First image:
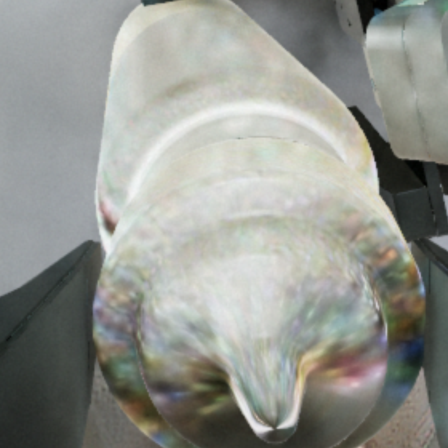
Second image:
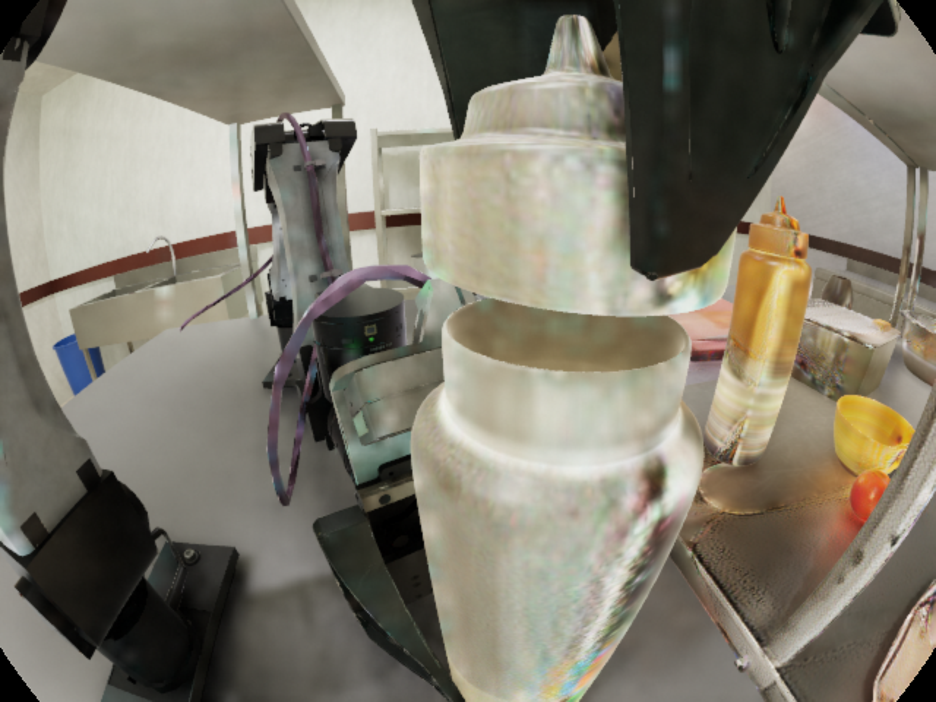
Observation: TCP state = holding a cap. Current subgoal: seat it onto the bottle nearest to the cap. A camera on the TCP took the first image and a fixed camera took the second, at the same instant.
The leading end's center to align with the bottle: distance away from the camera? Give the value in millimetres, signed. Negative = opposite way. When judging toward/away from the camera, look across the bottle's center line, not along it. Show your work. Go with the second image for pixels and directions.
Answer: The second image: leading end at [575, 255], bottle at [567, 320]
The first image: leading end at [255, 280], bottle at [256, 249]
Let g be the gap along the axis, d the offset away from the second image's camera, and s the offset to the right in the second image
s ≈ 1.2 mm
In the second image it looks 12.9 mm out along the axis: 0.95 g + 0.3 d = 12.9
In the first image it looks -2.2 mm across the axis (right is positive): 0.63 d - 0.78 s = -2.2
Solving: g = 14.2 mm, d = -2.0 mm
Answer: 2.0

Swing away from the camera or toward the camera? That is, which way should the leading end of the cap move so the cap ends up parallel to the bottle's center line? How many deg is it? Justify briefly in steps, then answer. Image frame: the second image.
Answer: Leading end at [575, 255]
30 mm back along its center line: [582, 100]
If it were straight, that would be at [574, 104]
The difference has a component of 4.9 px toward the camera
At about 1.31 px/mm, that's 4.9 / 1.31 = 3.7 mm
Its back end leans asin(3.7 / 30) = 7° that way, so its leading end points away from the camera
Answer: Toward, 7 deg

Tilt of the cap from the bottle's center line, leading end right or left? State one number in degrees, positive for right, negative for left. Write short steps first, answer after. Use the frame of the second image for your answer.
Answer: Leading end at [575, 255]
30 mm back along its center line: [582, 100]
If it were straight, that would be at [574, 104]
The difference has a component of 7.2 px right
At about 5.38 px/mm, that's 7.2 / 5.38 = 1.3 mm
Its back end leans asin(1.3 / 30) = 2° that way, so its leading end points left
Answer: -2

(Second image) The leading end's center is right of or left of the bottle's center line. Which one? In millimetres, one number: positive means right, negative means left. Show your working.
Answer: Leading end at [575, 255], bottle at [567, 320]
Gap along the axis ≈ 14.2 mm
Pushed straight on, it lands at [572, 323]
Its miss has a component of 5.5 px right
Scale that way ≈ 4.76 px/mm
Offset = 5.5 / 4.76 = 1.2 mm
Answer: 1.2
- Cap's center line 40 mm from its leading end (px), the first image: [263, 401]
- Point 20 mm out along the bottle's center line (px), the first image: [272, 294]
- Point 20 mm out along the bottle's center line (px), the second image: [570, 224]
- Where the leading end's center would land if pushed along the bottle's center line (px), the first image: [245, 249]

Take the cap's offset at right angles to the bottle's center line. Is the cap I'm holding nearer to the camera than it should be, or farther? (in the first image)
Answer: It's nearer than it should be.

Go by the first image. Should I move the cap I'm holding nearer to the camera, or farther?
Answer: I should move it farther.
